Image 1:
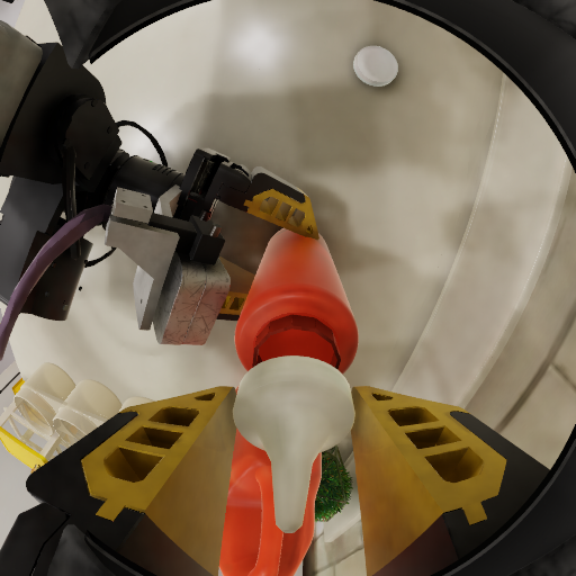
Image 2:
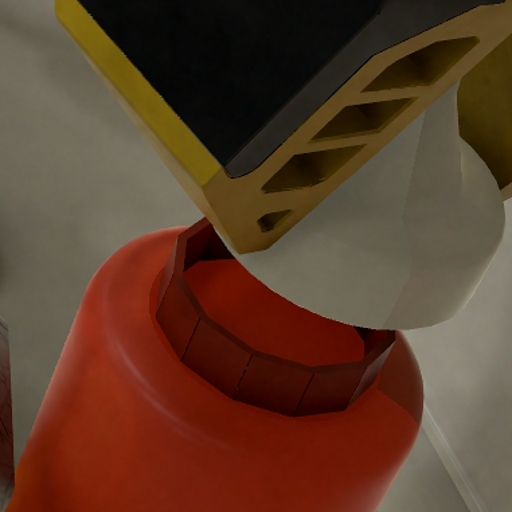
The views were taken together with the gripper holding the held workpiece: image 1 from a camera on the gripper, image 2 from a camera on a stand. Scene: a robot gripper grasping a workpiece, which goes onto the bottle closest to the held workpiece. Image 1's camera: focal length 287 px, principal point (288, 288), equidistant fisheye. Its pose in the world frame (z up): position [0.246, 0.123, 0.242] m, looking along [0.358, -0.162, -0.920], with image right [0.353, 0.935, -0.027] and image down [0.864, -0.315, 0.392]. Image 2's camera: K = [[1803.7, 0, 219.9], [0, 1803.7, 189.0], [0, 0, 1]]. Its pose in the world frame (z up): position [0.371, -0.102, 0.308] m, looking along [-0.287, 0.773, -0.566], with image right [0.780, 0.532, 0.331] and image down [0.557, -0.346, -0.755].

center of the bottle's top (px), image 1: (296, 364)
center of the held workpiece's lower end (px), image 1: (294, 398)
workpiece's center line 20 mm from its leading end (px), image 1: (292, 442)
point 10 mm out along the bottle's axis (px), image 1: (296, 381)
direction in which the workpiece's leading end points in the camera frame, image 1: [0.04, -0.38, 0.92]
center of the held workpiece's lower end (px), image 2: (339, 232)
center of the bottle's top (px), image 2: (286, 286)
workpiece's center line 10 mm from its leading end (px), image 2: (365, 177)
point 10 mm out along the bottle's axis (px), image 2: (311, 235)
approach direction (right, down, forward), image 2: [-0.33, 0.75, 0.57]
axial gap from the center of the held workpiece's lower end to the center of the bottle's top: 14.6 mm
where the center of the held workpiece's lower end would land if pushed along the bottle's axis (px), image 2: (301, 308)
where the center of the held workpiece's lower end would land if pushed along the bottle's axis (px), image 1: (294, 372)
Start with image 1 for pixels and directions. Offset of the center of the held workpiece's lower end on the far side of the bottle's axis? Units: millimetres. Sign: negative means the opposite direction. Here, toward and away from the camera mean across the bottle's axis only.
4.5
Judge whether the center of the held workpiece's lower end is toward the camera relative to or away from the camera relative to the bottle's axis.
away
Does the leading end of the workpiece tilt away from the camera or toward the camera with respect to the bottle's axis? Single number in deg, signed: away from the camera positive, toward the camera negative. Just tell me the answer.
1
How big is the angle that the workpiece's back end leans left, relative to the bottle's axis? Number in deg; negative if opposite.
1
